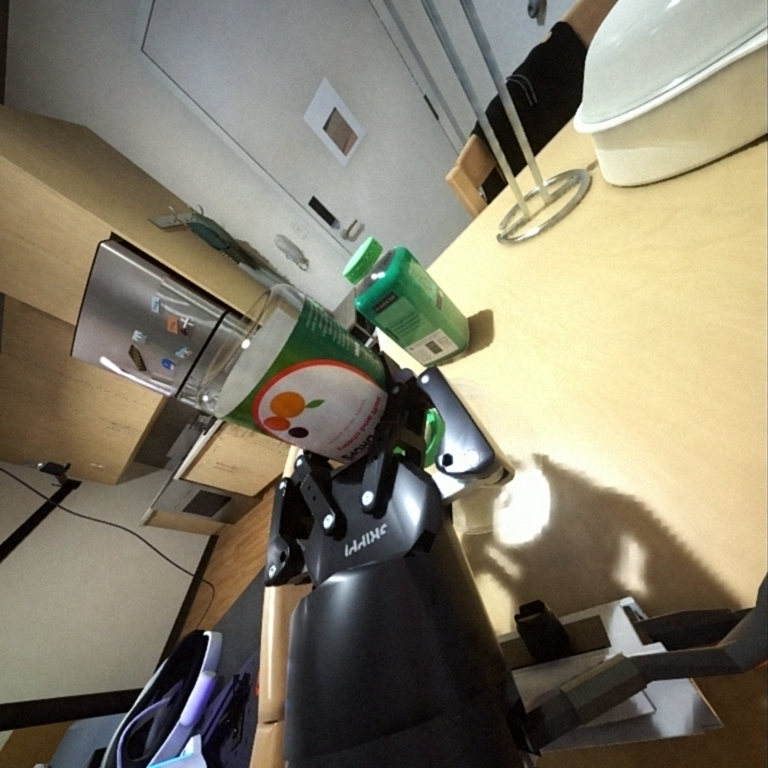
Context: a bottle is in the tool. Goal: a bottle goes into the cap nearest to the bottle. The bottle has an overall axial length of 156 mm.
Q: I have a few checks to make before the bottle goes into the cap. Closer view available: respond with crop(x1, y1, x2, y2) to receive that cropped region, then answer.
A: crop(180, 290, 520, 630)
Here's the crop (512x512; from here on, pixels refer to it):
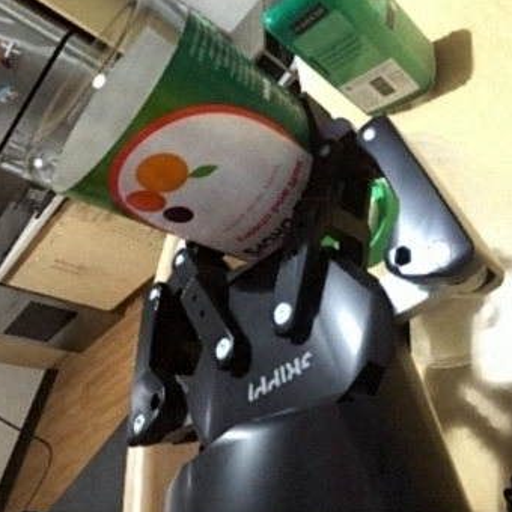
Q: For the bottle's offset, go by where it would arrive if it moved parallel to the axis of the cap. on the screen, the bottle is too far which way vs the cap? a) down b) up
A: a
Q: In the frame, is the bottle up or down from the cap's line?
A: It's down from the line in the frame.
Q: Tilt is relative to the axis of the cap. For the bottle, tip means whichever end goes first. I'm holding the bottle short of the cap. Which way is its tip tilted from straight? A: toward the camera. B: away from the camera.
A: B
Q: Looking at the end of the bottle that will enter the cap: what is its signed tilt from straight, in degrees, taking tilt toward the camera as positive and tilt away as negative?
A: -7.9°
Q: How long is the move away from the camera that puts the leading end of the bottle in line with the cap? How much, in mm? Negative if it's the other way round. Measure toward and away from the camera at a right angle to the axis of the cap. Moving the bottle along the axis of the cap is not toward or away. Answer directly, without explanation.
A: 3.8
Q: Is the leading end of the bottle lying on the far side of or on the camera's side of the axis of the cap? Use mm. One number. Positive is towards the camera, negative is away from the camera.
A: 3.8
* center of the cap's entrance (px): (349, 215)
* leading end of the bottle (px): (342, 222)
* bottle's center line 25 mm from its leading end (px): (317, 208)
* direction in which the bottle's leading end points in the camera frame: [0.64, 0.48, 0.61]
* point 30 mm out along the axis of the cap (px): (316, 195)
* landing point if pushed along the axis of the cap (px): (348, 226)
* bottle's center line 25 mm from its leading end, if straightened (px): (313, 206)
